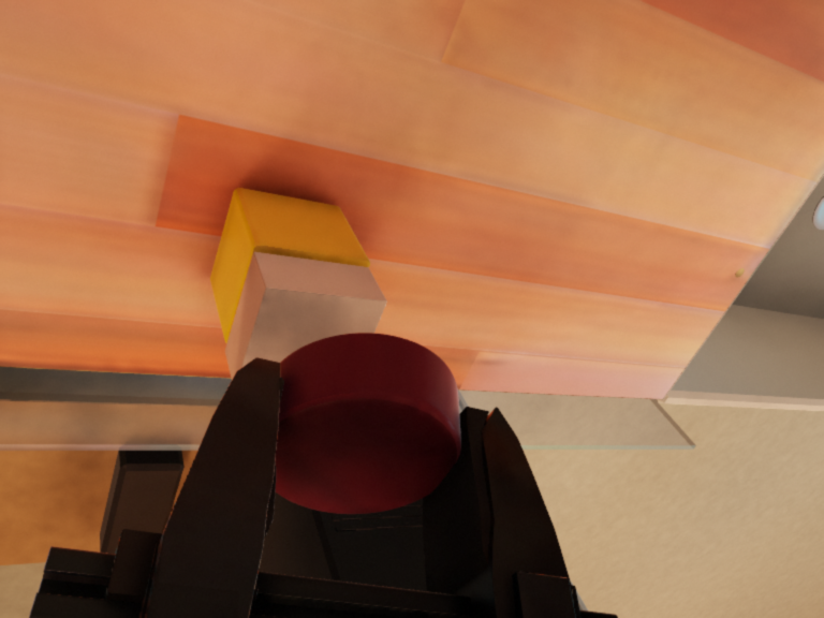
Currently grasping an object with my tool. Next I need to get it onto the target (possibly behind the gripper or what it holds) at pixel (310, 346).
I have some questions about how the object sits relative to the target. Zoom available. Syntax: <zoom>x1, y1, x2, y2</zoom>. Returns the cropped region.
<zoom>200, 210, 520, 530</zoom>
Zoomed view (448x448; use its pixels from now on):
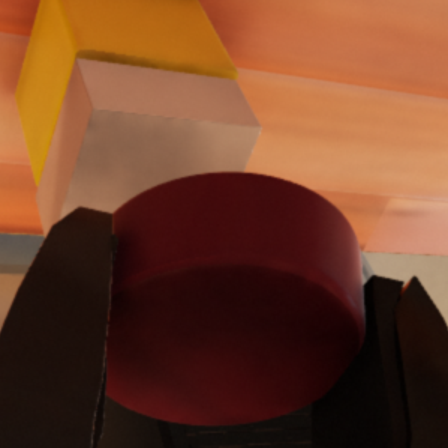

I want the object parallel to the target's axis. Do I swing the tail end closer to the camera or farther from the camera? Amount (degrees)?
1° closer

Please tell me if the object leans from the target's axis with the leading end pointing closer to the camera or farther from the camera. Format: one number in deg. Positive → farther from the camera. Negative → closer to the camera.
-1

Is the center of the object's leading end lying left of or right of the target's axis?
right

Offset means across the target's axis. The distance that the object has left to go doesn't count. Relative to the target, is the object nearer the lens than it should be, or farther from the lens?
Farther

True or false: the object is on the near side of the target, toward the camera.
False
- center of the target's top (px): (155, 190)
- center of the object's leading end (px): (226, 261)
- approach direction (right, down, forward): [-0.34, -0.59, 0.73]
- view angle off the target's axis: 42°
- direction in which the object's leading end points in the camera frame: [-0.07, -0.69, 0.72]

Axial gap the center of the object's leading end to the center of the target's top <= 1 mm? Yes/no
no
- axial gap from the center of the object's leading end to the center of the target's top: 19.0 mm
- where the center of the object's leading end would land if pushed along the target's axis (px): (192, 183)
